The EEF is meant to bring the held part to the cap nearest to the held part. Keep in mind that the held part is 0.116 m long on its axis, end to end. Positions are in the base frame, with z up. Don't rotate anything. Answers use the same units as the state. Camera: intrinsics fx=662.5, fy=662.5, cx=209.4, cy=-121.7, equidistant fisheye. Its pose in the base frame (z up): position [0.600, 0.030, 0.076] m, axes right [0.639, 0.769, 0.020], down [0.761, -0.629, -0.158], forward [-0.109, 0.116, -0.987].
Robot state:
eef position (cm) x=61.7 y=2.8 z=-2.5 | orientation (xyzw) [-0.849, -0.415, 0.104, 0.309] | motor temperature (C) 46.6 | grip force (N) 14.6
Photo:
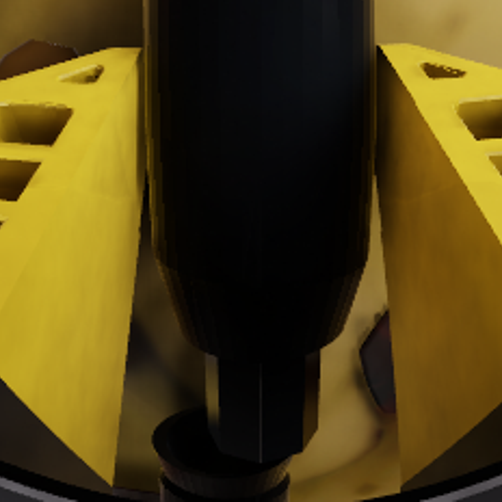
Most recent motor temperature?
46.6 C
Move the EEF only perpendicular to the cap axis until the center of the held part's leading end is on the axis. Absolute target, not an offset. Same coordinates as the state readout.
x=61.3 y=2.3 z=-2.8
